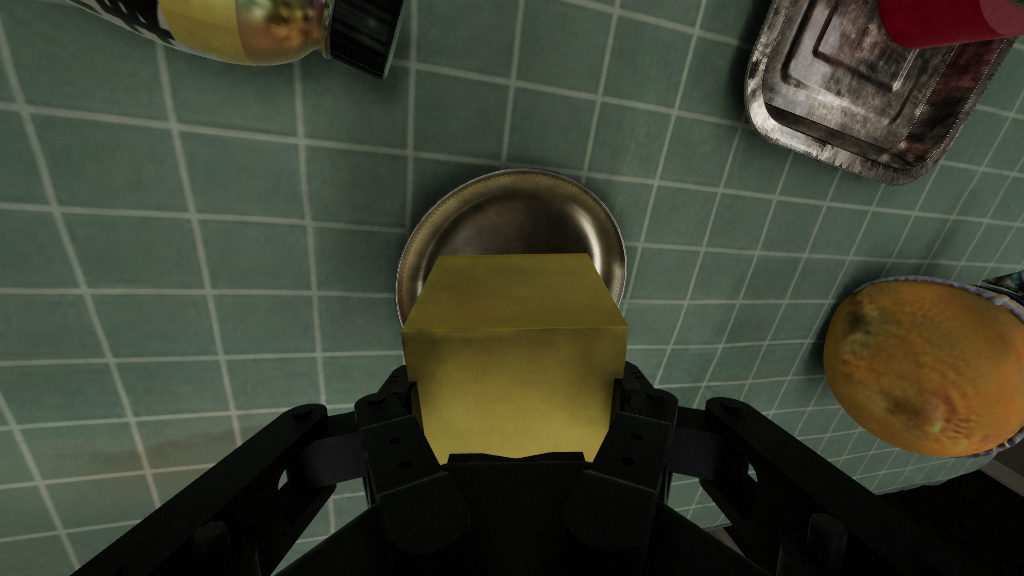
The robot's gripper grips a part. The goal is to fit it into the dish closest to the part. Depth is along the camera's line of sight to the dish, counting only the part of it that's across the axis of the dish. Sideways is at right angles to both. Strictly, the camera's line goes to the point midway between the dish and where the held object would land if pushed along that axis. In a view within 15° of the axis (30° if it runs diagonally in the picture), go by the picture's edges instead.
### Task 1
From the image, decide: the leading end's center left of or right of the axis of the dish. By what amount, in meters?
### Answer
left, 0.0102 m

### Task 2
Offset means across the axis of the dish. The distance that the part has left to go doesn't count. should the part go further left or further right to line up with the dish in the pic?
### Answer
further right

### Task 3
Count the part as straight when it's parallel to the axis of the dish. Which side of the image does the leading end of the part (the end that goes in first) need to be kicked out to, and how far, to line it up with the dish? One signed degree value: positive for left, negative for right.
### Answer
13°

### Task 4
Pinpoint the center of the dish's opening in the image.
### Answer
(518, 291)

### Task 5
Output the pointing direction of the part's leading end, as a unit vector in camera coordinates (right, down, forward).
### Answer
[-0.01, -0.41, 0.91]

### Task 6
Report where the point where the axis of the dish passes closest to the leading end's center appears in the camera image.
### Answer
(532, 313)

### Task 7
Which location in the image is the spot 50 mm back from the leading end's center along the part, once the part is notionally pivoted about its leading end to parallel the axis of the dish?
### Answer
(546, 378)

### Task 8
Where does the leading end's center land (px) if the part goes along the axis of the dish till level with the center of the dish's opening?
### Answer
(501, 297)
